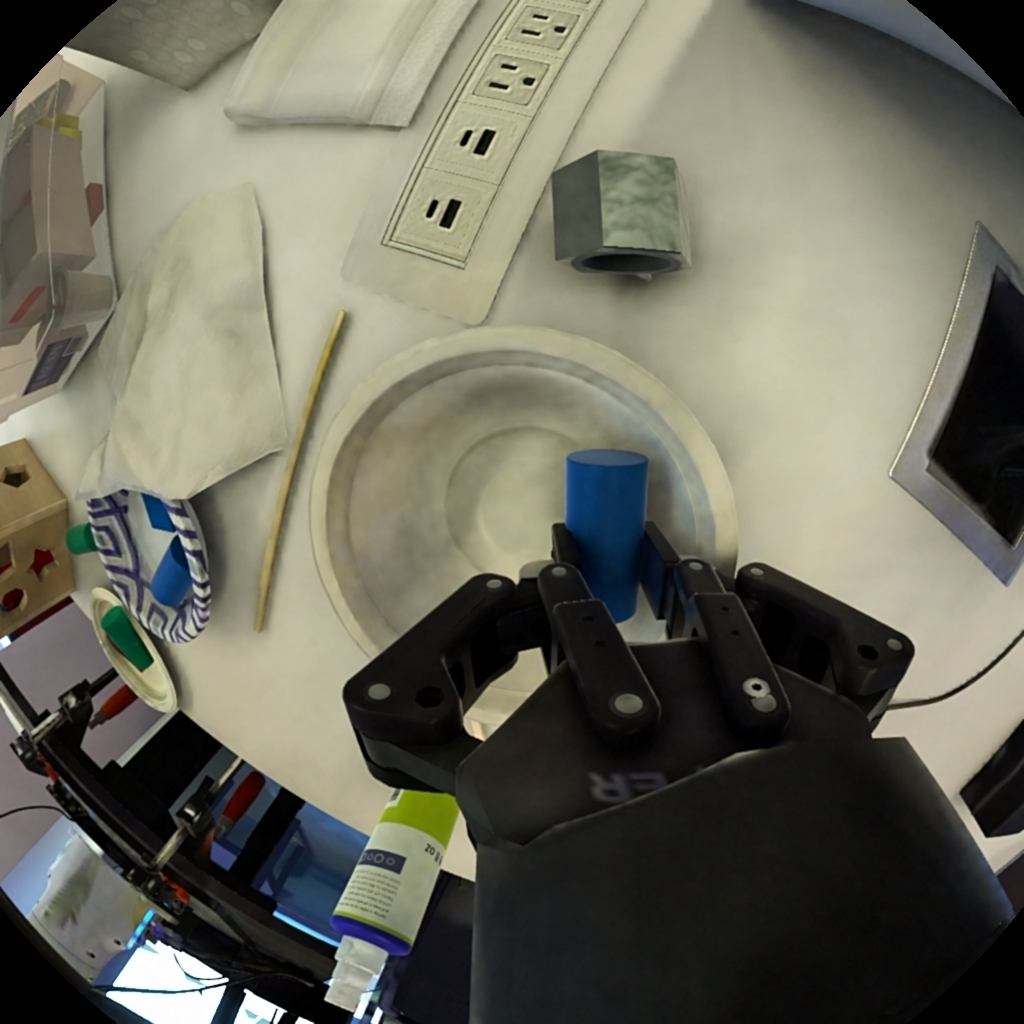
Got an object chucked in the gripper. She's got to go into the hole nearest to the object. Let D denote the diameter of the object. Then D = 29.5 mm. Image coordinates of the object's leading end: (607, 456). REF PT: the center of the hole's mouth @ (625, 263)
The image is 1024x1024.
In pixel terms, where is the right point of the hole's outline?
(670, 265)
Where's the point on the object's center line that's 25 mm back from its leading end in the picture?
(605, 523)
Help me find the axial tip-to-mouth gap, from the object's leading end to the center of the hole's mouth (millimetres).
67.8 mm
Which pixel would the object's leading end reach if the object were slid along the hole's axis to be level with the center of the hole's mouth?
(606, 262)
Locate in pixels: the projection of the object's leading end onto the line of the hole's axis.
(626, 455)
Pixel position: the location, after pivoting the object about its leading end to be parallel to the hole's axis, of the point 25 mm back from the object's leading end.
(604, 523)
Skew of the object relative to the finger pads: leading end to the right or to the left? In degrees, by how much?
0°
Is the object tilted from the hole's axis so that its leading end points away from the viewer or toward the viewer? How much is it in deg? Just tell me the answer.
away, 1°
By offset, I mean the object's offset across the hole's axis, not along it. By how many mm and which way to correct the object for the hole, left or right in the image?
6.6 mm right
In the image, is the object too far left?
Yes
